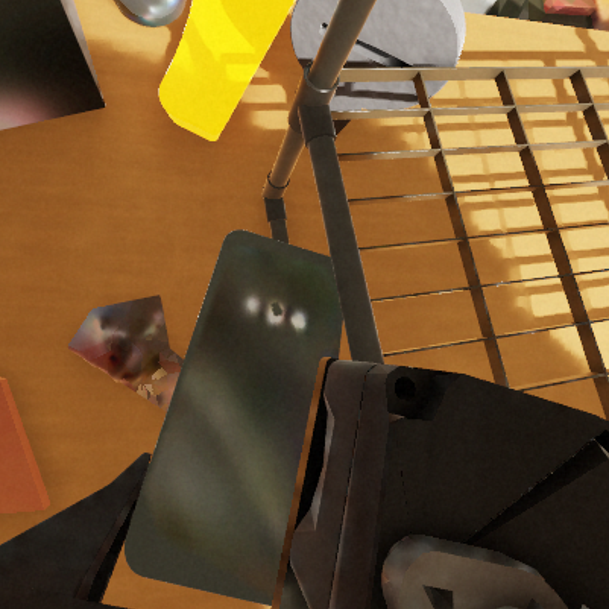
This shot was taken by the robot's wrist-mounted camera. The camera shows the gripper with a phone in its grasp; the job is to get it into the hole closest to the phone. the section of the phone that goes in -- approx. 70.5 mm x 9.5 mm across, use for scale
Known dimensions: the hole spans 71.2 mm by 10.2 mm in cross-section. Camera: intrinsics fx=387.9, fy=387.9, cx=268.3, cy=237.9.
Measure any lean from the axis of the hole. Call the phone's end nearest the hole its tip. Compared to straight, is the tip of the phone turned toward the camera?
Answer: No
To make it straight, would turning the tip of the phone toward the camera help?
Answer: Yes
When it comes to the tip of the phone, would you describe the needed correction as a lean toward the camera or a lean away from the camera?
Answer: Toward
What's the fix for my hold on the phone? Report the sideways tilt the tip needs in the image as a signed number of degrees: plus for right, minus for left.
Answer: 9.2°
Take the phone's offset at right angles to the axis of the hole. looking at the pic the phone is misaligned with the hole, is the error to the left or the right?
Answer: to the right
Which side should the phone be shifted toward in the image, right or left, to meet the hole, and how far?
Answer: Left, 3.2 mm
